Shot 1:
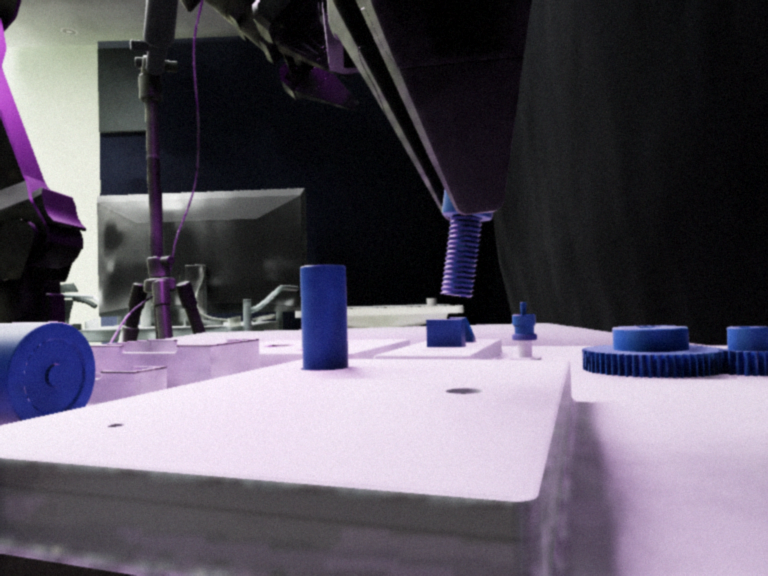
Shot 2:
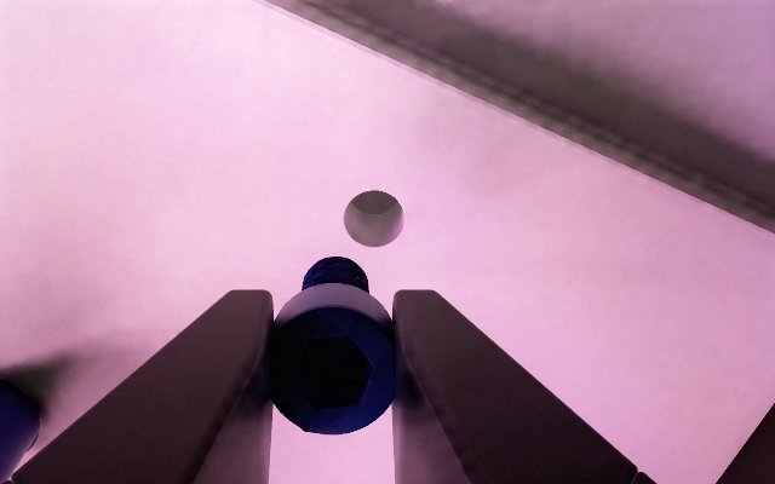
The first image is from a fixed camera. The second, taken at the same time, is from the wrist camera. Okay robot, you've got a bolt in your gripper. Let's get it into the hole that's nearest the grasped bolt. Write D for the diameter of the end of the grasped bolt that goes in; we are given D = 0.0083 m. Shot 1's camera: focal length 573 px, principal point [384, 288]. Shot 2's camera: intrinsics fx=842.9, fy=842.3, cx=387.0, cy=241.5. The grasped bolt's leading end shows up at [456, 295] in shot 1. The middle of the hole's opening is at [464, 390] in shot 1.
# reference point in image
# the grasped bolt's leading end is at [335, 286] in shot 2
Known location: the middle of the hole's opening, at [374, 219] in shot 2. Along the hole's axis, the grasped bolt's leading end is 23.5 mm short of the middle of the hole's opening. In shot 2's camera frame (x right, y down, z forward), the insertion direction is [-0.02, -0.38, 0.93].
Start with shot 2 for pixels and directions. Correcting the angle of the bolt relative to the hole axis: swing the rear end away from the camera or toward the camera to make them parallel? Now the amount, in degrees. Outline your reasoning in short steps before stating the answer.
If it were straight, the bolt would be seen about 25° from end-on
It's seen about 16° from end-on
Its rear end leans 25 - 16 = 9° toward the camera, so its leading end points away from the camera
Answer: Away, 9 degrees
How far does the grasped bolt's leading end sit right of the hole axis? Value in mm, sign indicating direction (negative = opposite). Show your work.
Leading end at [335, 286], hole at [374, 219]
Gap along the axis ≈ 23.5 mm
Pushed straight in, it lands at [341, 220]
Its miss has a component of 33.1 px left
Scale that way ≈ 6.63 px/mm
Offset = 33.1 / 6.63 = 5.0 mm
Answer: -5.0
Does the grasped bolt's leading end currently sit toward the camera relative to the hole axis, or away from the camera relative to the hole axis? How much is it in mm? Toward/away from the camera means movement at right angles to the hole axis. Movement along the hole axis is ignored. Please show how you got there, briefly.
Shot 2: leading end at [335, 286], hole at [374, 219]
Shot 1: leading end at [456, 295], hole at [464, 390]
Let g be the gap along the axis, d the offset away from shot 2's camera, and s the offset to the right in shot 2
s ≈ -5.0 mm
In shot 2 it looks 8.4 mm out along the axis: 0.35 g + 0.93 d + 0.05 s = 8.4
In shot 1 it looks 23.9 mm out along the axis: 0.99 g - 0.03 d - 0.15 s = 23.9
Solving: g = 23.4 mm, d = 0.5 mm
Answer: Away, 0.5 mm
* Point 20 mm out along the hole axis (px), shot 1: [461, 309]
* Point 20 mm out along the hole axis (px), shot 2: [375, 274]
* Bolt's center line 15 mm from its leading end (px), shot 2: [333, 324]
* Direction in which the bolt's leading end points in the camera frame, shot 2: [-0.04, -0.22, 0.97]
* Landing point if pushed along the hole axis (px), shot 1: [459, 387]
